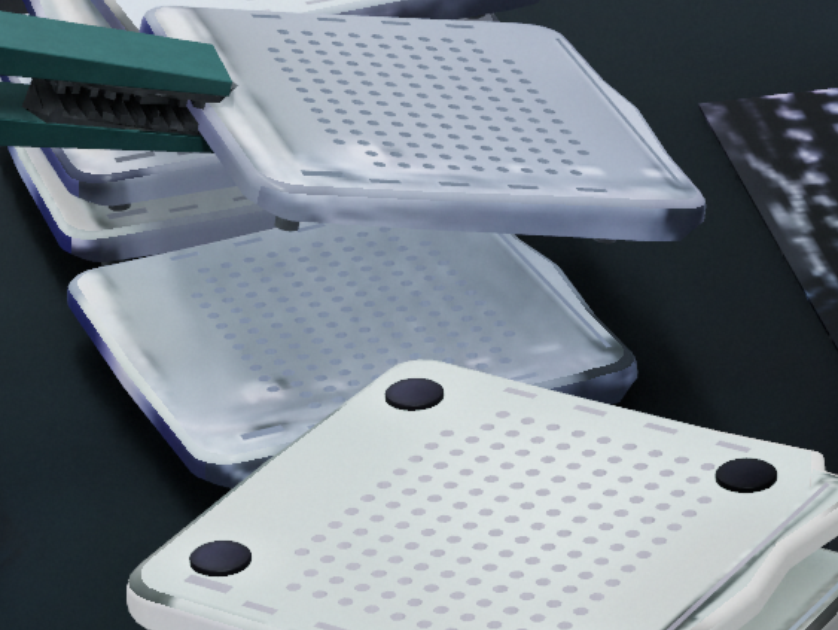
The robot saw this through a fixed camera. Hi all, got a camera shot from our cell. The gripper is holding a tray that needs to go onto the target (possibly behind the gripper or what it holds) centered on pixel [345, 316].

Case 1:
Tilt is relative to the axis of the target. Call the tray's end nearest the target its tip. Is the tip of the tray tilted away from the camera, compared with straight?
No
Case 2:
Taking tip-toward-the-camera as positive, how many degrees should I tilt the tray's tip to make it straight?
-3 degrees
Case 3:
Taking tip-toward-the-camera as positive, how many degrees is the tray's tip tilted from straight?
3 degrees
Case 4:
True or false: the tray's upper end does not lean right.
false
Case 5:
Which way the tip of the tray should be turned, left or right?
It should be turned to the right.
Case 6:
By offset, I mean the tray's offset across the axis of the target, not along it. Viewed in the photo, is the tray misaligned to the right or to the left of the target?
Right
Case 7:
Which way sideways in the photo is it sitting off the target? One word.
right
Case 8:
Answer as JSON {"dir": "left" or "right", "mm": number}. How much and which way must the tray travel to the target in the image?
{"dir": "left", "mm": 15.7}
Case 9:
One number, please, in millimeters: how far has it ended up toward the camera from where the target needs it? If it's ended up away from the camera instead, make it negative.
+5.9 mm
